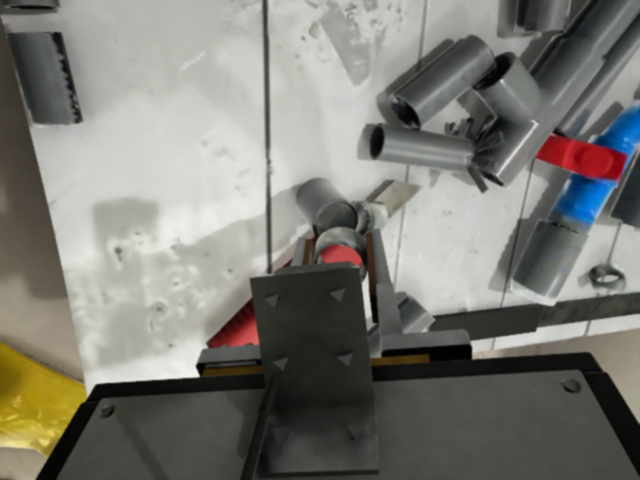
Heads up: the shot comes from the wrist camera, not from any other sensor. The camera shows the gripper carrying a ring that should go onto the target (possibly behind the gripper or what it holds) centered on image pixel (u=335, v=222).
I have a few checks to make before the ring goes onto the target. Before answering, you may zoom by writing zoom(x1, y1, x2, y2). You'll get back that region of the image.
zoom(250, 170, 390, 310)
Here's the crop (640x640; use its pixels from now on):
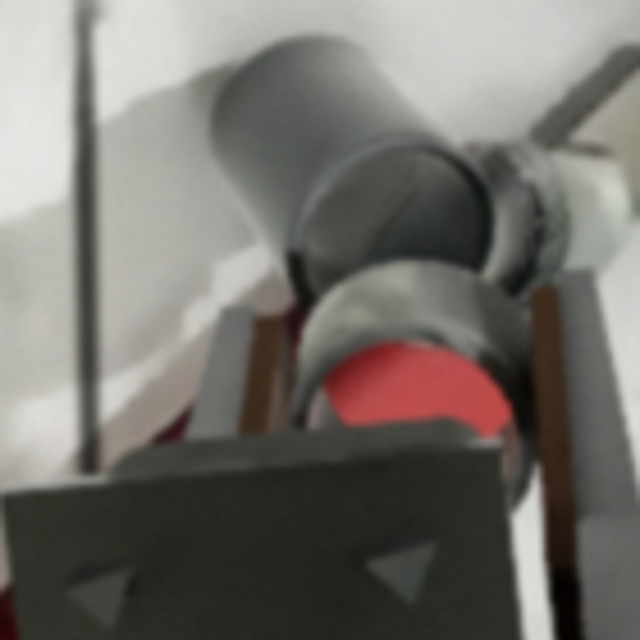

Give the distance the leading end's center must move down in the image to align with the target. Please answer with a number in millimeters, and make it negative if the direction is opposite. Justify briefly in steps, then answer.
Leading end at (421, 367), target at (392, 239)
Gap along the axis ≈ 13.8 mm
Pushed straight on, it lands at (383, 320)
Its miss has a component of 79.4 px down in the image
Scale that way ≈ 8.16 px/mm
Offset = 79.4 / 8.16 = 9.7 mm
=> -9.7

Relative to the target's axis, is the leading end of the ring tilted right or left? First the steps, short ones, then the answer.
Leading end at (421, 367)
10 mm back along its center line: (416, 404)
If it were straight, that would be at (451, 405)
The difference has a component of 32.7 px left
At about 9.17 px/mm, that's 32.7 / 9.17 = 3.6 mm
Its tail end leans asin(3.6 / 10) = 21° that way, so its leading end points right
=> right
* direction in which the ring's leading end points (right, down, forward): [0.09, -0.37, 0.93]
